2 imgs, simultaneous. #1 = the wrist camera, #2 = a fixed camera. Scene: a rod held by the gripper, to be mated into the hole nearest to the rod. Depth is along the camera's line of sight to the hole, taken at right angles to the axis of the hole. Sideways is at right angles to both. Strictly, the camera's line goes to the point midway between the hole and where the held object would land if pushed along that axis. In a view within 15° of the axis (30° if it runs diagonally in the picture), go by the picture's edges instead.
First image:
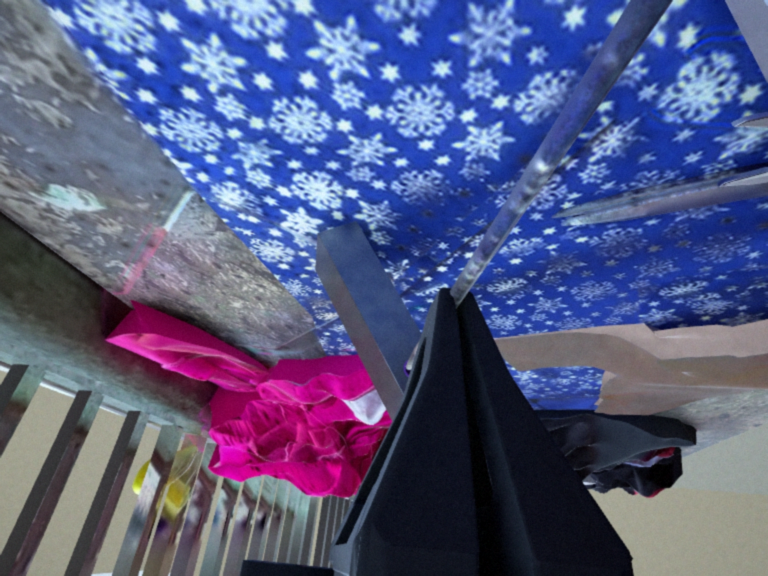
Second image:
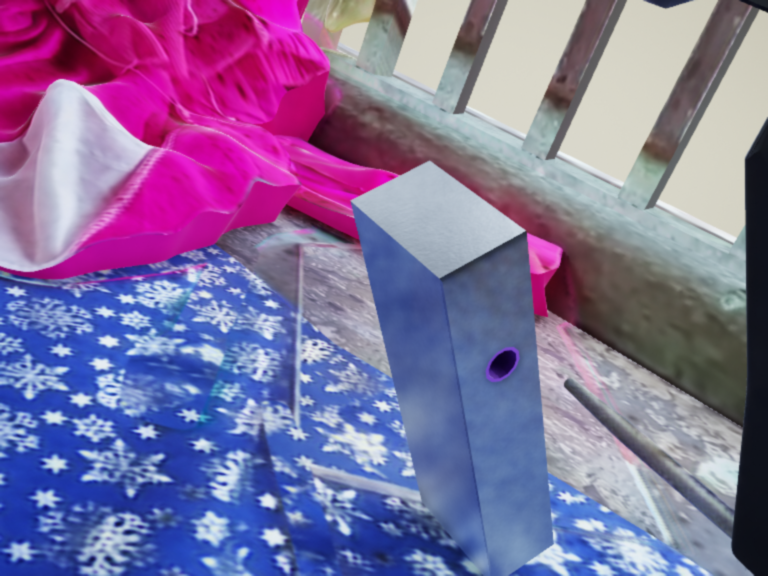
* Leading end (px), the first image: (408, 367)
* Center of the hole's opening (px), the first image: (414, 368)
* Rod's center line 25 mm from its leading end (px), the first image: (422, 346)
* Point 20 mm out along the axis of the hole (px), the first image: (424, 353)
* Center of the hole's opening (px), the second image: (502, 364)
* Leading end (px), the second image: (566, 380)
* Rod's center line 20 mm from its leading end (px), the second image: (628, 434)
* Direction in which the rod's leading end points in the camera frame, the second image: [-0.52, -0.50, 0.69]
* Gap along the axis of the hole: 14.4 mm
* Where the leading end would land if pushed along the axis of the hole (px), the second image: (526, 346)
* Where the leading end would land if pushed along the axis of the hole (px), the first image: (401, 377)
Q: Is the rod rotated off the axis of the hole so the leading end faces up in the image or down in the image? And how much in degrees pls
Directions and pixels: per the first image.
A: 0°
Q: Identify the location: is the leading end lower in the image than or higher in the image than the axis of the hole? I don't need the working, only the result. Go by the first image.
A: Lower
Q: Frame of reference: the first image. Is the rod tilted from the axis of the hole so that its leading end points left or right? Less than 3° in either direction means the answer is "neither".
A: neither
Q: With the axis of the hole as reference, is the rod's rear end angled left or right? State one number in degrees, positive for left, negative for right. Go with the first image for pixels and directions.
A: 0
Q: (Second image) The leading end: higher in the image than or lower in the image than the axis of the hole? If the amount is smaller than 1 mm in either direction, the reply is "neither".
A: Higher
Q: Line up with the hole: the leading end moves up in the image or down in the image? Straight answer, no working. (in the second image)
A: Down
